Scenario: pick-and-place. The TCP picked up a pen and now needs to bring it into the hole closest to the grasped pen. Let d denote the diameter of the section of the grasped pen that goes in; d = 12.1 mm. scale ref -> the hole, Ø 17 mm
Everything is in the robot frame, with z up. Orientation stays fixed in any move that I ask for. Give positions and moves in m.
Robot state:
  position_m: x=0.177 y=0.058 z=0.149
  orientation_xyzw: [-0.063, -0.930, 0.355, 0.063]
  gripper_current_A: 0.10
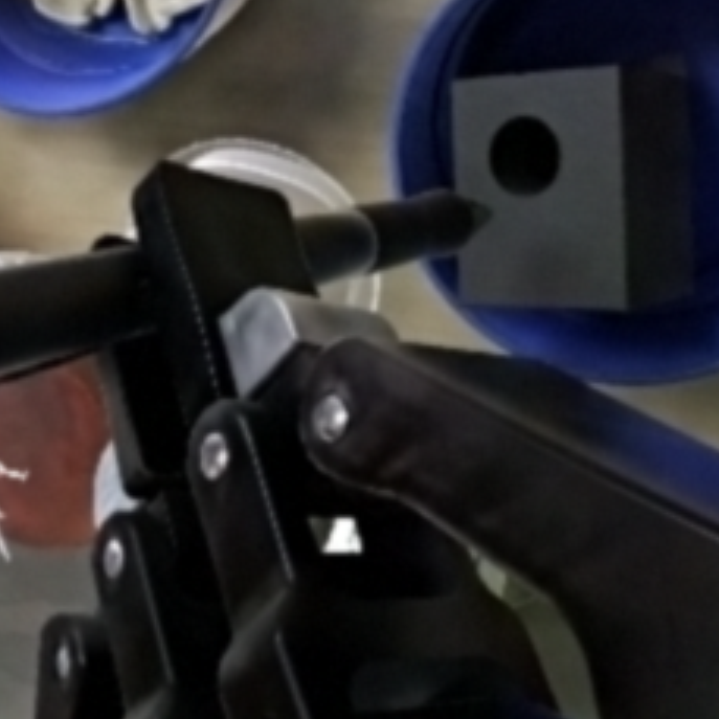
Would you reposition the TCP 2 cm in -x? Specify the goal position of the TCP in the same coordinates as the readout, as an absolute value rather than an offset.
x=0.157 y=0.058 z=0.149
